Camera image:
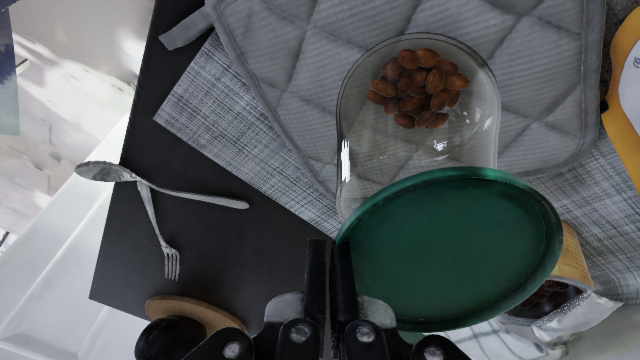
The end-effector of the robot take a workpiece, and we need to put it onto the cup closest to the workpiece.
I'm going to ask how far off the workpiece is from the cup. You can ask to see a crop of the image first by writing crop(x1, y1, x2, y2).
crop(300, 20, 640, 360)
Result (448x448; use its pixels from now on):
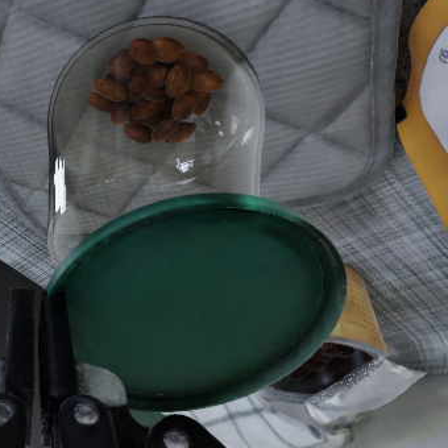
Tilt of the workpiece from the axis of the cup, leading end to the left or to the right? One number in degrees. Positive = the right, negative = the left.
-13
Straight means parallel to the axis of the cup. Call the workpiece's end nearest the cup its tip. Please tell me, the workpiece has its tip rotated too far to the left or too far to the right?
Too far to the left.
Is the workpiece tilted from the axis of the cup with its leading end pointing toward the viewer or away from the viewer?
away
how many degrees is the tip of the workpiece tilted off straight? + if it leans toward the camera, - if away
-8°
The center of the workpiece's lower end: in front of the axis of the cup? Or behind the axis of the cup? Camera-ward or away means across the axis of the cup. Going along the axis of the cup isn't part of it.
behind
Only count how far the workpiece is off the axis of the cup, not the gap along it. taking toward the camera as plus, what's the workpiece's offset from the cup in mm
-3.6 mm
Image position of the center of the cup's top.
[147, 252]
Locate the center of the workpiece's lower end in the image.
[182, 313]
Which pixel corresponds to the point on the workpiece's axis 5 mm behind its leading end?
[187, 325]
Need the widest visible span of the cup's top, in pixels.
211
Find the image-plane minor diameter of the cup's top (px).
131
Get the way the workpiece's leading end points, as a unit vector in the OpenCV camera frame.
[-0.01, -0.60, 0.80]
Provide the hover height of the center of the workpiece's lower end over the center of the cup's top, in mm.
21.2
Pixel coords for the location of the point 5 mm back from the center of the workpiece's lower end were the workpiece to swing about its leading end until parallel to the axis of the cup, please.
[183, 327]
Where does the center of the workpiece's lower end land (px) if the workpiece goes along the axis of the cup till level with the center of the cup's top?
[181, 259]
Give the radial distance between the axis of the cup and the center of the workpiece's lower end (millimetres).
11.7
